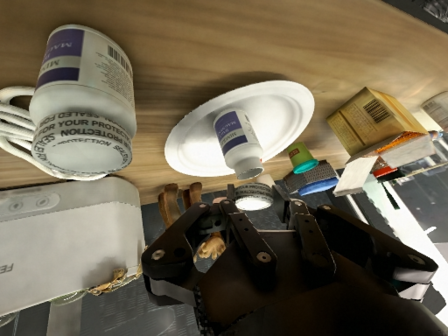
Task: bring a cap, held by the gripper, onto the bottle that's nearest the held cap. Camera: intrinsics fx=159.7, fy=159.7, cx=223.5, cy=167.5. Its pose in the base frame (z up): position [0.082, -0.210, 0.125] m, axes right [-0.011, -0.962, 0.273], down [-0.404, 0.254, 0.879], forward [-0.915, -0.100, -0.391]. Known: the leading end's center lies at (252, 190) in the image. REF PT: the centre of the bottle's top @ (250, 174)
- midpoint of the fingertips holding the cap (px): (251, 192)
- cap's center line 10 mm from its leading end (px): (253, 199)
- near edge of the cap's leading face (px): (249, 181)
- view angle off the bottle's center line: 72°
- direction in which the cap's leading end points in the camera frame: [-0.01, -0.83, 0.56]
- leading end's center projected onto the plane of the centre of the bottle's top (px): (246, 174)

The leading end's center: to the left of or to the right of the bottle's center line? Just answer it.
left

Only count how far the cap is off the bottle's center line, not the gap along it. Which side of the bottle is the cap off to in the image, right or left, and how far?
Left, 4.6 mm

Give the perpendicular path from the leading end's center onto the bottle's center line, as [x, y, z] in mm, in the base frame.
[-2.3, -5.3, 0.0]

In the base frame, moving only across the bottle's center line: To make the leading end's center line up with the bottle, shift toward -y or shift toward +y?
-y

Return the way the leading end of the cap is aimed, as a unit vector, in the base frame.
[-0.18, -0.26, -0.95]

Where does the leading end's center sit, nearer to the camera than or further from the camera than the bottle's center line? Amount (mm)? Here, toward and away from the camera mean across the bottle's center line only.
Can't tell exactly from this view: probably between 7.0 mm nearer and 9.0 mm further. I'd look again from closer, or from another side.

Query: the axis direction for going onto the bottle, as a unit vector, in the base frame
[0.00, 0.00, -1.00]

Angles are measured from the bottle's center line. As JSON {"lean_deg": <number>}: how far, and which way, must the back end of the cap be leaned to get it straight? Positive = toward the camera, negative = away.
{"lean_deg": -14}

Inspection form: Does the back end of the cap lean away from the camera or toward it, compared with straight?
The back end leans 14° toward the camera.

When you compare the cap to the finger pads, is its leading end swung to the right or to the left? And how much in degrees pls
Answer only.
1° left

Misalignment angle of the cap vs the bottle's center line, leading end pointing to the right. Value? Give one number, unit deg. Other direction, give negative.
12

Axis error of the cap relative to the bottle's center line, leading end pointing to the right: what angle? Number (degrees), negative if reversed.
12
